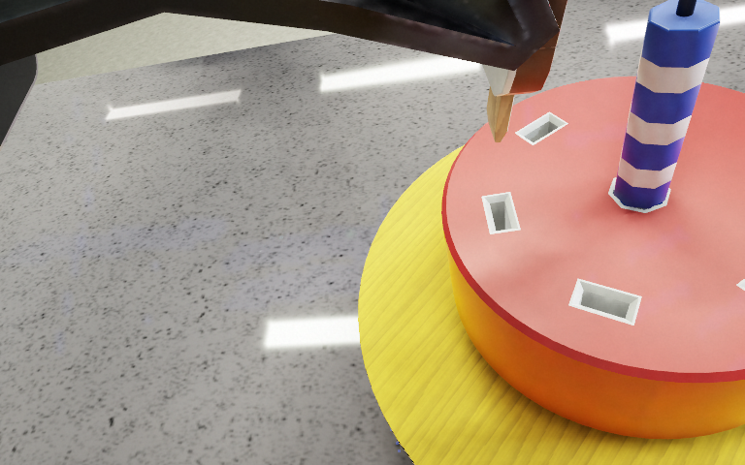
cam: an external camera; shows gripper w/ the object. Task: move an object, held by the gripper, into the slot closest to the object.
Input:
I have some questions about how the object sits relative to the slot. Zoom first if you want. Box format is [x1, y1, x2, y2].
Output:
[370, 50, 600, 280]
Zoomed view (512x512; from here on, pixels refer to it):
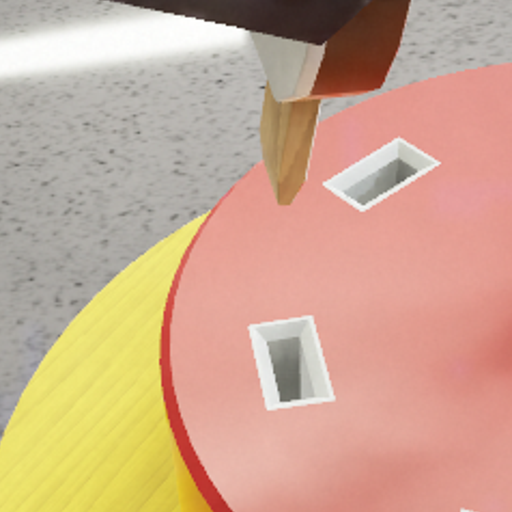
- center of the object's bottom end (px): [277, 183]
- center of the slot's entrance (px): [290, 361]
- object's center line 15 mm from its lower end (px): [297, 63]
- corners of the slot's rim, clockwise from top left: [258, 330], [305, 323], [324, 394], [274, 402]
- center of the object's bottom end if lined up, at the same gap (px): [285, 195]
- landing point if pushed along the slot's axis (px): [282, 349]

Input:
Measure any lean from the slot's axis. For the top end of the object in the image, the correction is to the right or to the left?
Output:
left

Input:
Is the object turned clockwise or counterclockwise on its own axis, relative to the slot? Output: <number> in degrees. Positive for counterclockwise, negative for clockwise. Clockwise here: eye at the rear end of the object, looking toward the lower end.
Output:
3

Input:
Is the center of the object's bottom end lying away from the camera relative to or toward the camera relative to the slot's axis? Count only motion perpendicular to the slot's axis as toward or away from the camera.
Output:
away

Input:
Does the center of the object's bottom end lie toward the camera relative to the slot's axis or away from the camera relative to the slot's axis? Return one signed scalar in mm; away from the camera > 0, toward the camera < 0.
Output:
2.0
